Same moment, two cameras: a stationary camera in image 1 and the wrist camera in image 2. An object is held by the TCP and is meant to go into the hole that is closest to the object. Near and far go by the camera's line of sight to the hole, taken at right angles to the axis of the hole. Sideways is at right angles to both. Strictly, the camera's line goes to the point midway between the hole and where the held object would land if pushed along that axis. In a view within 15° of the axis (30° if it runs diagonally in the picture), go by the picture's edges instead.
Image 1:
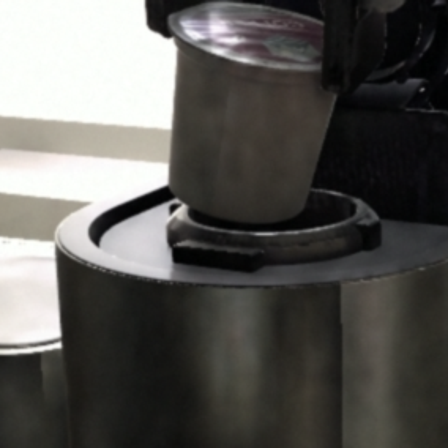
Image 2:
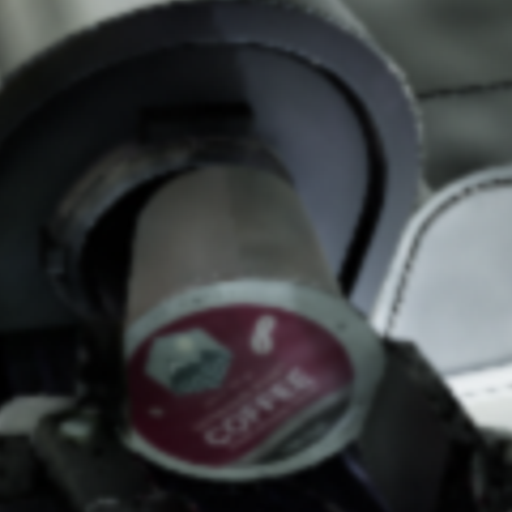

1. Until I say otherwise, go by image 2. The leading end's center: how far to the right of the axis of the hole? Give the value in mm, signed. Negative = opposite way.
9

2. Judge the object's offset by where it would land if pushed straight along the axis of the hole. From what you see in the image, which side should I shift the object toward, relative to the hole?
The left

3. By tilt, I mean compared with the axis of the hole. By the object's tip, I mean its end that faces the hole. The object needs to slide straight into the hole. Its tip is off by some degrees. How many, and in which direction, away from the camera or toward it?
10 degrees, away from the camera.

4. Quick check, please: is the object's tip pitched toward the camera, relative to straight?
No

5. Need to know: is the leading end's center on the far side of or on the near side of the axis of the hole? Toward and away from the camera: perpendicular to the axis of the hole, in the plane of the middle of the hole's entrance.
Near side

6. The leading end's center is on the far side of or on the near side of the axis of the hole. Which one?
Near side

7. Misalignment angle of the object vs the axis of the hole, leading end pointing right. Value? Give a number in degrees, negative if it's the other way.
11

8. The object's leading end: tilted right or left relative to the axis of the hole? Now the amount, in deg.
11° right
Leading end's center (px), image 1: (236,193)
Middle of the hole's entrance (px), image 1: (272,209)
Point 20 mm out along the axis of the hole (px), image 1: (270,136)
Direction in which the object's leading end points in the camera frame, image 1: [-0.16, 0.87, 0.46]
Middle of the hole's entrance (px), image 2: (180,251)
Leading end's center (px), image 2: (222,236)
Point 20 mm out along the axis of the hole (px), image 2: (208,315)
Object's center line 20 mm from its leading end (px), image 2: (230,297)
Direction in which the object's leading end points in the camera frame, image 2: [0.02, -0.61, 0.79]
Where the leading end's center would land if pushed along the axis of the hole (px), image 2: (213,219)
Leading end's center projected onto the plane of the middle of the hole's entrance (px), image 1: (237,214)

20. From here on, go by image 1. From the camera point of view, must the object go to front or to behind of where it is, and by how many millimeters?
To behind, 4 mm
